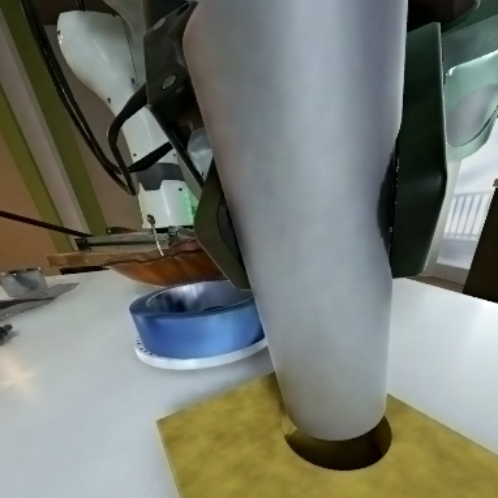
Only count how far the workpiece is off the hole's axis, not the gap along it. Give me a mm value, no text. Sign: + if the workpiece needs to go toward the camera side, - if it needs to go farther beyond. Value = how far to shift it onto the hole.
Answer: 5.2

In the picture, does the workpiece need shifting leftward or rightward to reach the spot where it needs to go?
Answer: It needs shifting rightward.

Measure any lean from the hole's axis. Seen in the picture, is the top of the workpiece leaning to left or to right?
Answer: left

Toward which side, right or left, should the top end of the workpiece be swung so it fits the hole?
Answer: right

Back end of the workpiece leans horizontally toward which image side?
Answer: Left

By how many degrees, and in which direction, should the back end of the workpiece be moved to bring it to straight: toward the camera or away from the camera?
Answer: 7°, away from the camera

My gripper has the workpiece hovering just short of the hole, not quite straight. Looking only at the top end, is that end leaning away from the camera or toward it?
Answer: Toward the camera.
